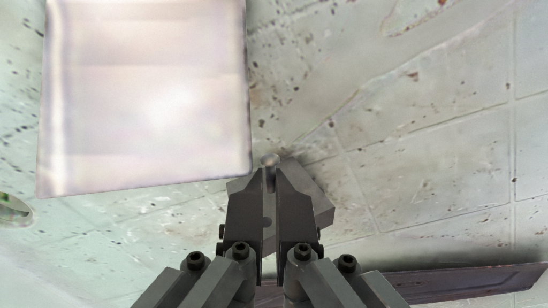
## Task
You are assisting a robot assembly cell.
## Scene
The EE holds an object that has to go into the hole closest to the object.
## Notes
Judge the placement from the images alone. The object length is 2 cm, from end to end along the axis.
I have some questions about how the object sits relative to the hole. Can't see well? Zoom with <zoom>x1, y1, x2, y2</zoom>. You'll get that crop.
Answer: <zoom>200, 120, 330, 250</zoom>
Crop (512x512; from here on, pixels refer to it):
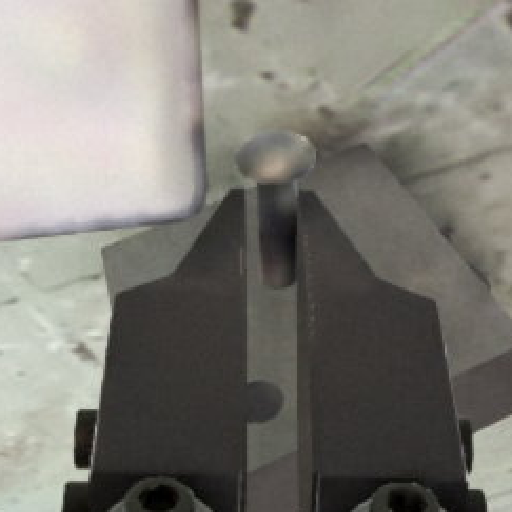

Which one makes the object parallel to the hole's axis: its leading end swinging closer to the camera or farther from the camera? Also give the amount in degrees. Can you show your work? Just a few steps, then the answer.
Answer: If it were straight, the object would be seen about 40° from end-on
It's seen about 49° from end-on
Its back end leans 49 - 40 = 9° farther from the camera, so its leading end points closer to the camera
Answer: Farther, 9°

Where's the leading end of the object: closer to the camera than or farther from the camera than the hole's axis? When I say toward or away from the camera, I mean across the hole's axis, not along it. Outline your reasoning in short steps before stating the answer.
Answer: Leading end at (279, 277), hole at (257, 401)
Gap along the axis ≈ 27.4 mm
Pushed straight in, it lands at (285, 410)
Its miss has a component of 10.1 px closer to the camera
Scale that way ≈ 6.17 px/mm
Offset = 10.1 / 6.17 = 1.6 mm
Answer: Closer

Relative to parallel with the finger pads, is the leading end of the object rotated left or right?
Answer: Right

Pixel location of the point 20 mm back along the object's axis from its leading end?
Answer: (275, 144)

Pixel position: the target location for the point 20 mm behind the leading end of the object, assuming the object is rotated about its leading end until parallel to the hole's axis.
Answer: (274, 161)

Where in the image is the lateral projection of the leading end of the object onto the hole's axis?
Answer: (249, 268)
